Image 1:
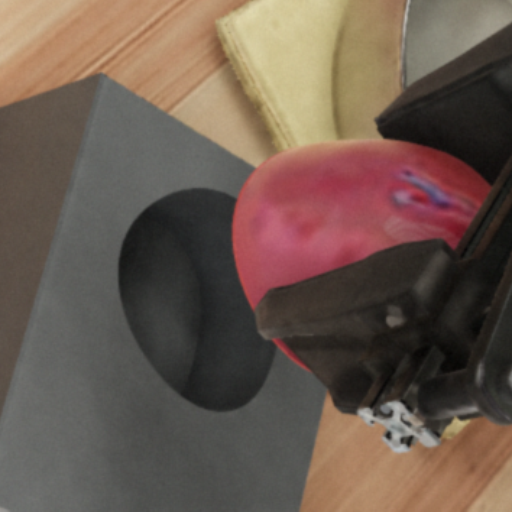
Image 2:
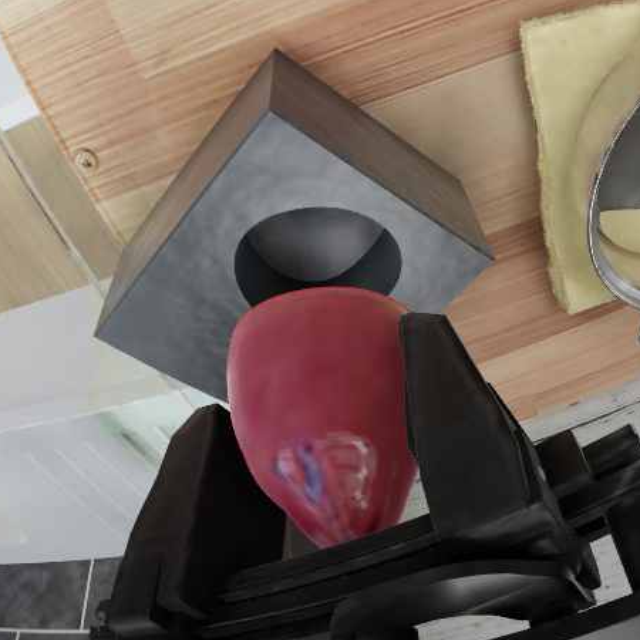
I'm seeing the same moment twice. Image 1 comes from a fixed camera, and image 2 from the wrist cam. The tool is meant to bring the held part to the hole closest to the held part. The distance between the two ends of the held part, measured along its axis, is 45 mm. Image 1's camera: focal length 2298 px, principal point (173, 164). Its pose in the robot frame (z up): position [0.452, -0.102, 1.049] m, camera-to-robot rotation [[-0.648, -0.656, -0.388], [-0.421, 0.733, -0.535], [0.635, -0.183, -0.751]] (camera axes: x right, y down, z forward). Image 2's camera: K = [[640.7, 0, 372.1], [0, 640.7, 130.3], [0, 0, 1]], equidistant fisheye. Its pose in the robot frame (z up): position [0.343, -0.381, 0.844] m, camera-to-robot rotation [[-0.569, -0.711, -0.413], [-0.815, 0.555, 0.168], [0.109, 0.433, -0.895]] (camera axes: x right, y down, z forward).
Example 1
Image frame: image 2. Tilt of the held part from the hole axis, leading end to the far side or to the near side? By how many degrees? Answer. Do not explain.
near side, 1°

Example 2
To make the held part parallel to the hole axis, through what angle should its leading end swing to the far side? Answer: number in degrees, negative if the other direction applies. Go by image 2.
1

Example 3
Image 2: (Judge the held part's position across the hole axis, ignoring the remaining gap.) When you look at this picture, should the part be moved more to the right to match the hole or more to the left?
left

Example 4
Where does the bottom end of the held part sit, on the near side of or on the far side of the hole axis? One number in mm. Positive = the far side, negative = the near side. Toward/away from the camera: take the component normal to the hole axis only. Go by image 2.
-2.3

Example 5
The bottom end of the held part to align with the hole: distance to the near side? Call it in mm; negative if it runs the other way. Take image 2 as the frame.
-2.3
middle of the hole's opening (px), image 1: (207, 297)
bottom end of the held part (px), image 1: (318, 260)
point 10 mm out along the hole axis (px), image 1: (241, 290)
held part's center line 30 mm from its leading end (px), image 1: (438, 237)
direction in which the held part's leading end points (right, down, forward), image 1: [-0.64, 0.16, 0.75]
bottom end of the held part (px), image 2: (326, 360)
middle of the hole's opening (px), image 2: (317, 277)
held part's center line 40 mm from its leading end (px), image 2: (342, 525)
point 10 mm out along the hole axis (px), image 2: (319, 303)
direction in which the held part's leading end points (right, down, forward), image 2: [-0.11, -0.45, 0.88]
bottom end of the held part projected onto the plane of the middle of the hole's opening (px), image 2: (320, 270)
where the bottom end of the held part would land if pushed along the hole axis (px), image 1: (206, 285)

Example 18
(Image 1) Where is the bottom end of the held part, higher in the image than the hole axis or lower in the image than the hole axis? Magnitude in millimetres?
higher, 2.4 mm

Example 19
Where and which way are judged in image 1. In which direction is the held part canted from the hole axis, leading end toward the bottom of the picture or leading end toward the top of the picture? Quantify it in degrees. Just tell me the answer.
up, 1°
